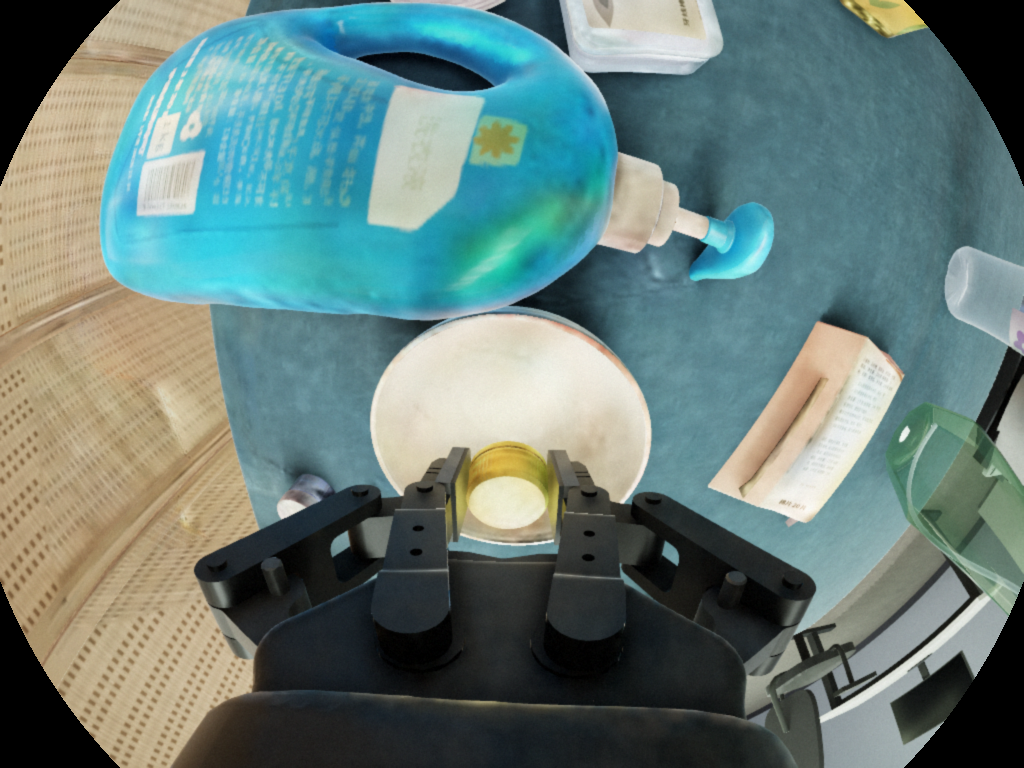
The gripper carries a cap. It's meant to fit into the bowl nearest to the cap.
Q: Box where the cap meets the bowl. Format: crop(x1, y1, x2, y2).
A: crop(270, 110, 720, 560)
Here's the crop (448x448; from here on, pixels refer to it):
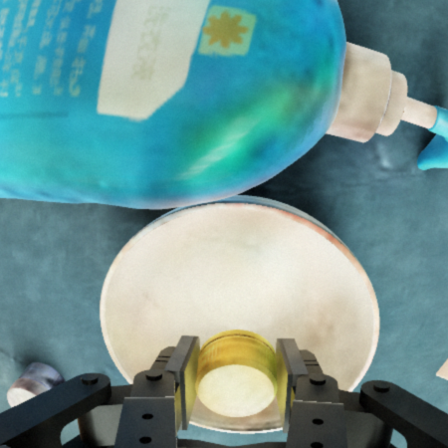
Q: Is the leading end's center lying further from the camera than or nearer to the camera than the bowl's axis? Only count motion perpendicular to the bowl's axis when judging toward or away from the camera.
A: further
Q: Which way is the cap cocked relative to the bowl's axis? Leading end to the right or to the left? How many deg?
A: 4° left
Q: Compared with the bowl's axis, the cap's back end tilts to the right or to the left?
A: right
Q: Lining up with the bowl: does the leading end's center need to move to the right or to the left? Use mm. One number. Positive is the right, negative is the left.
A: -1.6
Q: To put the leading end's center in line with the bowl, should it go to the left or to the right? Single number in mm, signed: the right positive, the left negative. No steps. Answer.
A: -1.6
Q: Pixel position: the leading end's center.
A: (237, 360)
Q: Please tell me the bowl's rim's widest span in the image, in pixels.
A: 270
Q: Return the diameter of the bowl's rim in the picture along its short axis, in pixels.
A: 219
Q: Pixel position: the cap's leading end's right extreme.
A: (275, 363)
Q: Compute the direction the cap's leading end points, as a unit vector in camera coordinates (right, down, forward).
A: [0.01, -0.46, 0.89]
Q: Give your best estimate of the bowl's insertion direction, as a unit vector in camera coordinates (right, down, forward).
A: [0.08, -0.45, 0.89]
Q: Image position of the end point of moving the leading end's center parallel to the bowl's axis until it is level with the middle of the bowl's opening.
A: (237, 358)
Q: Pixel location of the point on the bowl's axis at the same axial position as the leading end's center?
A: (235, 345)
